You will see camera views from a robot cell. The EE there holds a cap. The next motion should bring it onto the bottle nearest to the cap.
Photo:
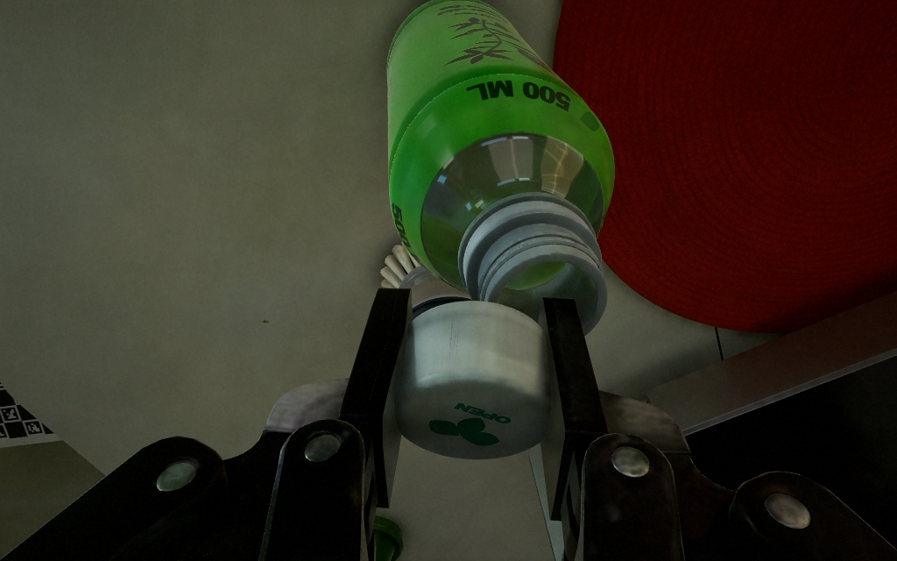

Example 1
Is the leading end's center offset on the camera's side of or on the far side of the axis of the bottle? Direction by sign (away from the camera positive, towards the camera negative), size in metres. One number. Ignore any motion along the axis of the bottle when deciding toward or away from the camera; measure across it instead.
0.0005

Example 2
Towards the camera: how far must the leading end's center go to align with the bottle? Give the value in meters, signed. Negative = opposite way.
0.0005

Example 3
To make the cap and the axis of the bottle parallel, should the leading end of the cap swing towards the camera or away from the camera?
away

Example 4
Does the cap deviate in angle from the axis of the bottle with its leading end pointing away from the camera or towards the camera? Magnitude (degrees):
10.7° towards
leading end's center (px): [474, 347]
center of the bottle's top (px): [547, 306]
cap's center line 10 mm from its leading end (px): [473, 390]
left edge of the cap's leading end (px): [403, 355]
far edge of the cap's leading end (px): [492, 387]
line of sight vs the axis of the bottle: 38.5°
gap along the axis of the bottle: 0.0058 m
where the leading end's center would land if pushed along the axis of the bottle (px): [470, 329]
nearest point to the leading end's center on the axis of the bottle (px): [554, 323]
